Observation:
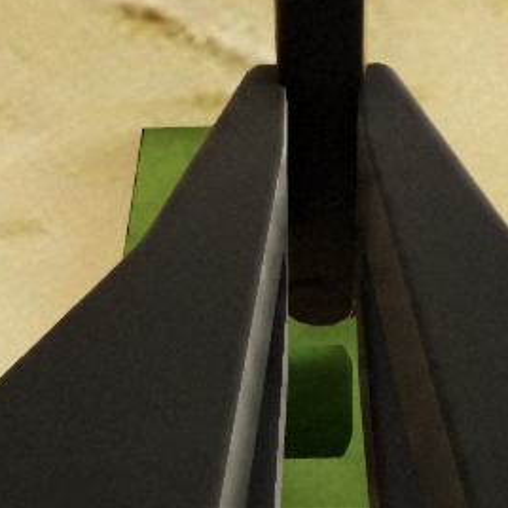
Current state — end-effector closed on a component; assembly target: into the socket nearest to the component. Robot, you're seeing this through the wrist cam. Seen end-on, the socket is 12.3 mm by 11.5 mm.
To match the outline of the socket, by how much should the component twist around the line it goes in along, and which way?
Anticlockwise, 5°.
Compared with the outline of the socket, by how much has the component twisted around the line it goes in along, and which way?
Clockwise, 5°.
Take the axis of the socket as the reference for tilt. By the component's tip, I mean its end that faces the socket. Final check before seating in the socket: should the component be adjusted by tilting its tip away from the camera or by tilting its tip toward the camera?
It should be adjusted by tilting its tip 5° away from the camera.
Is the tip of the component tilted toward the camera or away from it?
toward
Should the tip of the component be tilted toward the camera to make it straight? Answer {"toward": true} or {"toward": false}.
{"toward": false}
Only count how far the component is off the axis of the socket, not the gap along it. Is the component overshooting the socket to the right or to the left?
right
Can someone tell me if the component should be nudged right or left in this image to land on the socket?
It should be nudged left.
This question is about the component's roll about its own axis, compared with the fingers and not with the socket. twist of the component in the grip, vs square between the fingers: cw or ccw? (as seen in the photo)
cw
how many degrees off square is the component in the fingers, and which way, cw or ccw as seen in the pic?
7° cw
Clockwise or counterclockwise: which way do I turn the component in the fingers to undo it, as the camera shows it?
counterclockwise
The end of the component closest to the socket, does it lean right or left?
It leans left.
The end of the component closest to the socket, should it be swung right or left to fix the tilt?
It should be swung right.
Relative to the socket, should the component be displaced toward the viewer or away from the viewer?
Toward the viewer
